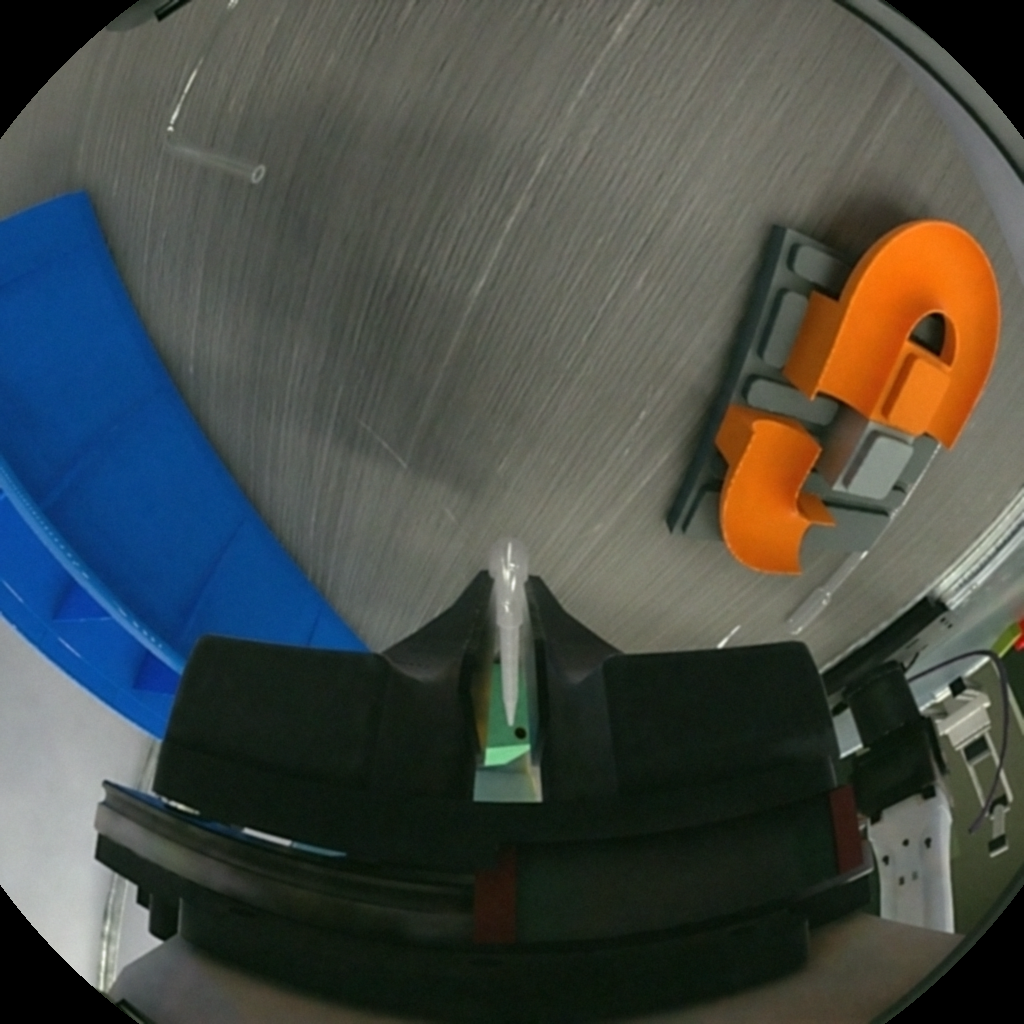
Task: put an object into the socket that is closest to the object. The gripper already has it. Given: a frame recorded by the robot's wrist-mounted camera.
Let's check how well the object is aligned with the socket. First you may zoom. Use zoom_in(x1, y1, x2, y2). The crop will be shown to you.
zoom_in(480, 660, 580, 760)
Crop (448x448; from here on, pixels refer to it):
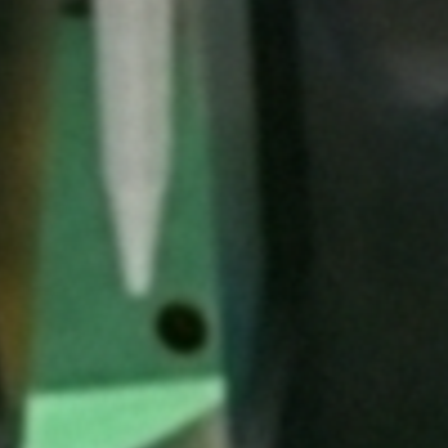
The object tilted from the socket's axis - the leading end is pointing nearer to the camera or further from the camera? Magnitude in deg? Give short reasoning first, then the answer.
Leading end at (137, 285)
50 mm back along its center line: (135, 136)
If it were straight, that would be at (321, 141)
The difference has a component of 119.5 px nearer to the camera
At about 7.42 px/mm, that's 119.5 / 7.42 = 16.1 mm
Its rear end leans asin(16.1 / 50) = 19° that way, so its leading end points further from the camera
Answer: further, 19°
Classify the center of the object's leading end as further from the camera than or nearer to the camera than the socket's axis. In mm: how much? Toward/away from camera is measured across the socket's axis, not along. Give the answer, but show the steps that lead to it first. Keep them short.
Leading end at (137, 285), socket at (181, 328)
Gap along the axis ≈ 2.4 mm
Pushed straight in, it lands at (130, 290)
Its miss has a component of 17.9 px nearer to the camera
Scale that way ≈ 6.48 px/mm
Offset = 17.9 / 6.48 = 2.8 mm
Answer: nearer, 2.8 mm
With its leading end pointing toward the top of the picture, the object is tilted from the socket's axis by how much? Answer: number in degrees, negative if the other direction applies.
-15
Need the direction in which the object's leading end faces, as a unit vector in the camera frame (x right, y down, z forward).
[0.00, 0.73, 0.68]
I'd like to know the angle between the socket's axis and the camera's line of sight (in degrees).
31°
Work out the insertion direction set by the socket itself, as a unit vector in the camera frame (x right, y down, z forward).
[-0.41, 0.68, 0.61]
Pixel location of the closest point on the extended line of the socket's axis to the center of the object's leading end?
(189, 322)
